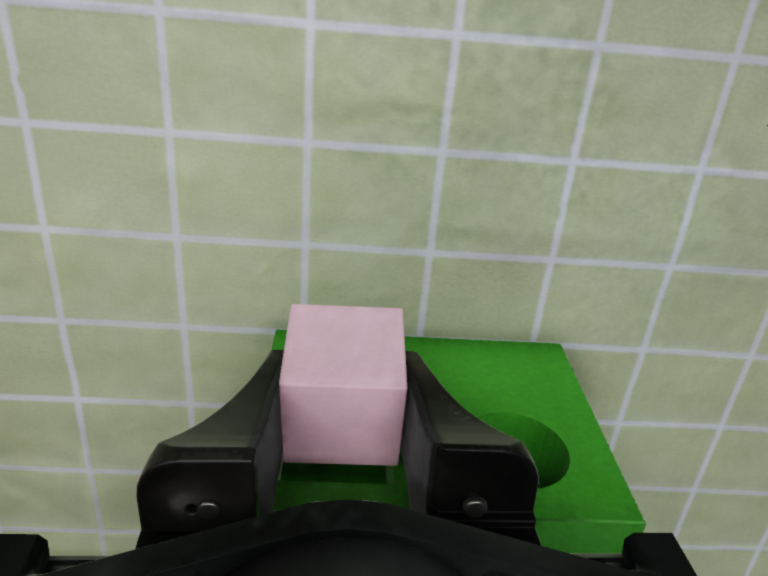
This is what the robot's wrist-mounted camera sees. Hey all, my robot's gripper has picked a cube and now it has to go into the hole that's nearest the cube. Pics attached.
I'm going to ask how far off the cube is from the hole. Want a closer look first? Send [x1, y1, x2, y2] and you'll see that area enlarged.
[220, 260, 510, 550]
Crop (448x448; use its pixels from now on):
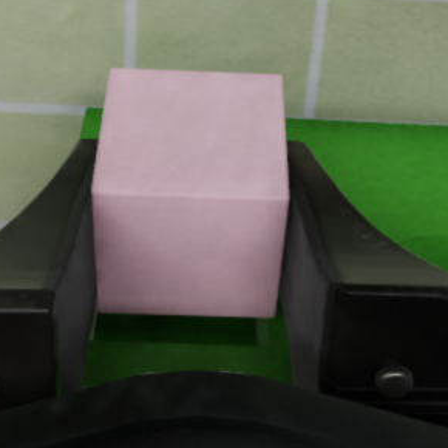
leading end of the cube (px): (189, 248)
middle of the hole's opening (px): (179, 279)
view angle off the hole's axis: 47.8 deg
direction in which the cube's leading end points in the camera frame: [-0.06, 0.79, 0.61]
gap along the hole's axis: 4.9 mm
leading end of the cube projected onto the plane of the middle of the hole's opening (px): (188, 266)
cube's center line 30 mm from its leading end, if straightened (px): (197, 130)
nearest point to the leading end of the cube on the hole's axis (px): (180, 261)

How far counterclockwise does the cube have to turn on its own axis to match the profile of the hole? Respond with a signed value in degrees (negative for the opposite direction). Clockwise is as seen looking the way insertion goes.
+0.3

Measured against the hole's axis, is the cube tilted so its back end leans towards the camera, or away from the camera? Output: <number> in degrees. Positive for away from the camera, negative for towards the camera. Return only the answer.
-9.0

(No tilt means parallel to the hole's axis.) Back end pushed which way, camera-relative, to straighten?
Away from the camera.

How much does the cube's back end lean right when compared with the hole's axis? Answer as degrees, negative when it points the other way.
-1.2

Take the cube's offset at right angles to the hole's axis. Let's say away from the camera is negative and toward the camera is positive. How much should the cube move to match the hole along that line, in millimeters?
+4.0 mm

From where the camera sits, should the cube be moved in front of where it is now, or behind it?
in front
